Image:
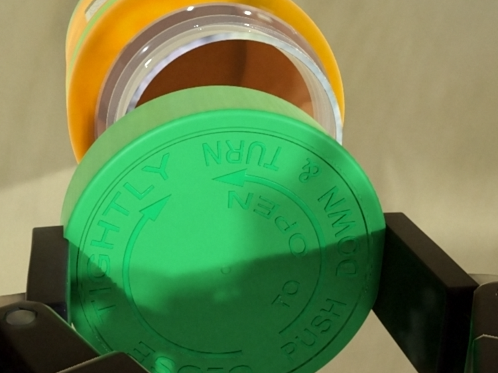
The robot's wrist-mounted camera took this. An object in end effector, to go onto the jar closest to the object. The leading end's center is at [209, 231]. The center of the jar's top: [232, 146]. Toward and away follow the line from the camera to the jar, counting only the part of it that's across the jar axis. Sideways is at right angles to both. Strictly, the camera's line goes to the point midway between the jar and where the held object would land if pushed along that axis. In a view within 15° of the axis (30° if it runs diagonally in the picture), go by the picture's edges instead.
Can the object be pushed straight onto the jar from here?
No. Move the object 15.6 mm right and 3.4 mm to the near side. Then push it straight on.
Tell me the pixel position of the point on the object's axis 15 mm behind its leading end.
[222, 261]
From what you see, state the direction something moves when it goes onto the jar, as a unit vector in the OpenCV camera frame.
[-0.06, -0.30, 0.95]
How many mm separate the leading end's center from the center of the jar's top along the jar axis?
33.7 mm
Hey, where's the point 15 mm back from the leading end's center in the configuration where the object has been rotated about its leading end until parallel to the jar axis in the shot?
[222, 259]
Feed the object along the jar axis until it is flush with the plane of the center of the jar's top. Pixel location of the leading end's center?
[188, 184]
